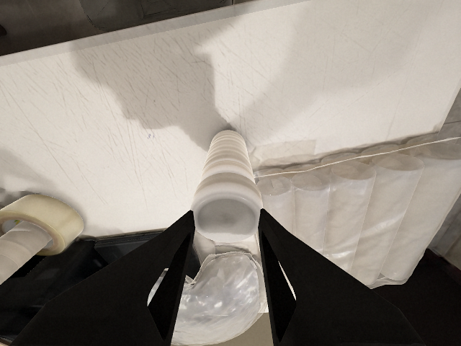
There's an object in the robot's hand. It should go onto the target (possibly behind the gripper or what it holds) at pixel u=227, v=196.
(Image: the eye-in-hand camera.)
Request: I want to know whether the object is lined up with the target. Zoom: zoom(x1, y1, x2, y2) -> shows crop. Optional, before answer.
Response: zoom(160, 120, 270, 230)
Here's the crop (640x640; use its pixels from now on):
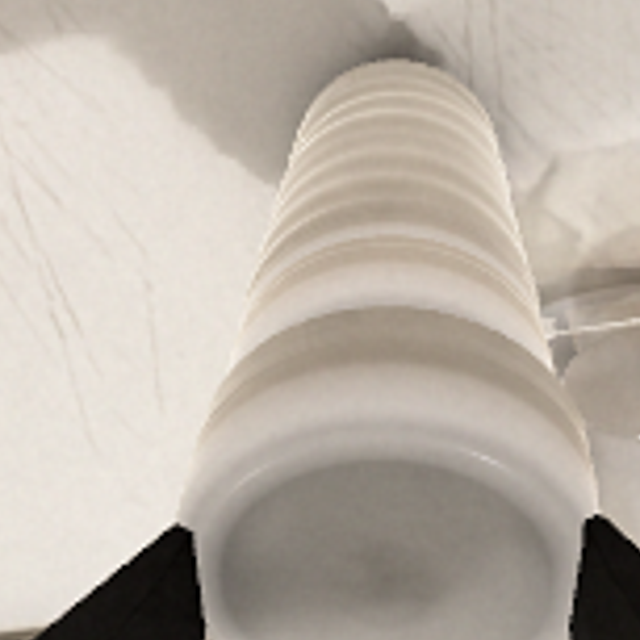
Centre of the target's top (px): (389, 444)
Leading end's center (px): (393, 472)
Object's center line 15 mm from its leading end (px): (388, 552)
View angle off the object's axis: 41.3°
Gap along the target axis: 12.3 mm
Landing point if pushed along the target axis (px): (394, 419)
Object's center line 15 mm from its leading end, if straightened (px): (391, 549)
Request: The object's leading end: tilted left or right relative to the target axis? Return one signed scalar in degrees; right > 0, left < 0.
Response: 1.3
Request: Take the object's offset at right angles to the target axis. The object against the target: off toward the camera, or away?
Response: toward the camera
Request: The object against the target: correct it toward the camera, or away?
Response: away
